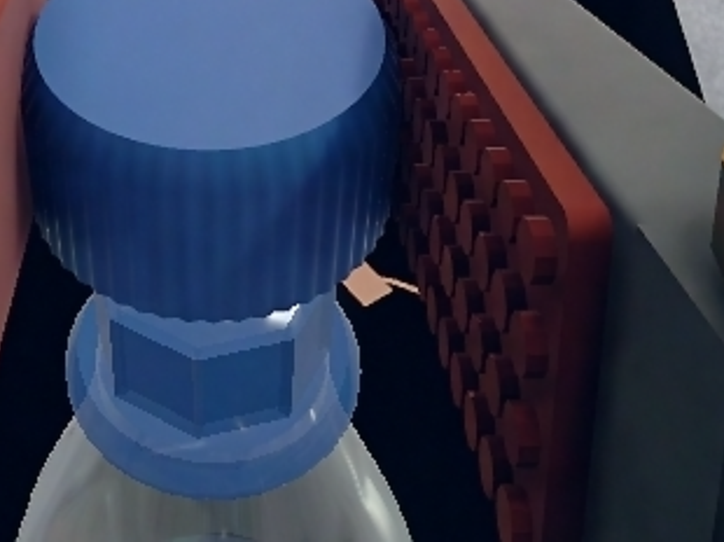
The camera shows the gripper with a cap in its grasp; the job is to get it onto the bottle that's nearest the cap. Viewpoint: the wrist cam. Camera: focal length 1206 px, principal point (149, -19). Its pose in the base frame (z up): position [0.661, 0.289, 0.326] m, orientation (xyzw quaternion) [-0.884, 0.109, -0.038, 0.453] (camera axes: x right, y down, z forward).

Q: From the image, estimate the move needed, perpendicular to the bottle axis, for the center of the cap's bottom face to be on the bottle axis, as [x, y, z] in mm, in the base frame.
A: [2.6, 8.7, 0.0]
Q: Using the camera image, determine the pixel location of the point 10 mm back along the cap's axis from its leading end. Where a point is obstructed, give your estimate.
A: (208, 89)
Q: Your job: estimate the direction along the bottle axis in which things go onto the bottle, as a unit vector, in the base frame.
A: [0.00, 0.00, -1.00]
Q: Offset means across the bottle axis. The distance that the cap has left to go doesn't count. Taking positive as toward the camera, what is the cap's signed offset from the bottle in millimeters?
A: +9 mm
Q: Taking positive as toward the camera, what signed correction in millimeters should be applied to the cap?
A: -9 mm
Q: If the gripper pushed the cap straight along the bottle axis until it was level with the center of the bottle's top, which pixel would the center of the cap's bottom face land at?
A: (210, 331)
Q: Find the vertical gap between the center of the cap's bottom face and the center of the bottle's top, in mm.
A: 20
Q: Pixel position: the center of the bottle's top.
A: (211, 256)
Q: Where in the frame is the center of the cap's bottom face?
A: (210, 179)
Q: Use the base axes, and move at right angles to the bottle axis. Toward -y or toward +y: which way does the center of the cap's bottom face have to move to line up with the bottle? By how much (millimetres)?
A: 9 mm +y
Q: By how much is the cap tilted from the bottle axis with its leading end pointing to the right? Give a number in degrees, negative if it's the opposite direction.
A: 0
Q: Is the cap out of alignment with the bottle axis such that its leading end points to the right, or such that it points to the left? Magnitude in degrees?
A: 0°
